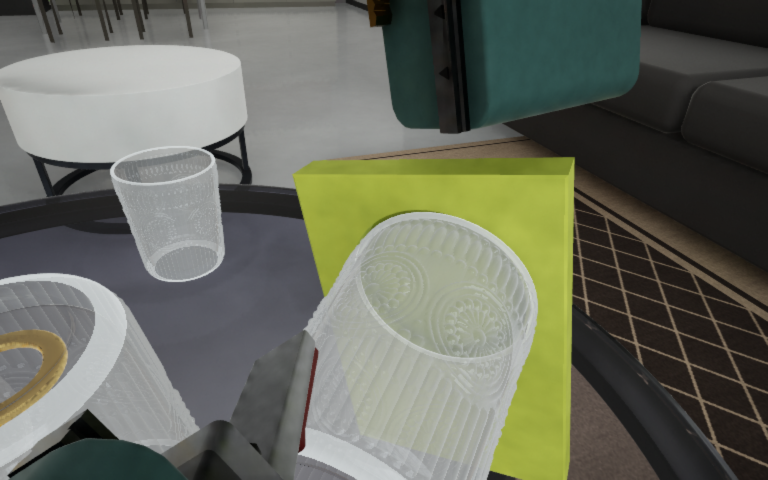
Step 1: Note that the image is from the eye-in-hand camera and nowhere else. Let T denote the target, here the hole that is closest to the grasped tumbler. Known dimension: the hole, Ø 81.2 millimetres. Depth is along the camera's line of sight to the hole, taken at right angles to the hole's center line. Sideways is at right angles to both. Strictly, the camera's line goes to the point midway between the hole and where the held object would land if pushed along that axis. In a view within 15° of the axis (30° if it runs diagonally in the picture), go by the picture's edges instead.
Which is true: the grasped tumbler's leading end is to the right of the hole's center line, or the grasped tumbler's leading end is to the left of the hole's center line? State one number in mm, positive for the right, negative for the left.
2.7

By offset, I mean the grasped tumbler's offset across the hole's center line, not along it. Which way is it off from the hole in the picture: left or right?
Right

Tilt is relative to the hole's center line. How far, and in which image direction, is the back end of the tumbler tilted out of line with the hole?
4° to the right

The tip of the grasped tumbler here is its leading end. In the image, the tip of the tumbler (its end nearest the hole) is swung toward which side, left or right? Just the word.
left

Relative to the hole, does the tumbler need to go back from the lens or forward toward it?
Back from the lens, 9.6 mm.

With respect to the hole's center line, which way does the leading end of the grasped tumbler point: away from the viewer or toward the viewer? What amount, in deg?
3° toward

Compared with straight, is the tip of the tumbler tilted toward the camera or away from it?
The tip is tilted 3° toward the camera.
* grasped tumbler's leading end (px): (440, 292)
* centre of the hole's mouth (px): (432, 292)
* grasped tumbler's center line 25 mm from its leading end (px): (421, 333)
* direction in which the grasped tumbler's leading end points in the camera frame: [0.38, -0.54, 0.75]
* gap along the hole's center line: 8.2 mm
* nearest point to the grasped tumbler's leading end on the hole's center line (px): (426, 303)
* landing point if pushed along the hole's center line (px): (446, 281)
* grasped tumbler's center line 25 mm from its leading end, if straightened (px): (418, 328)
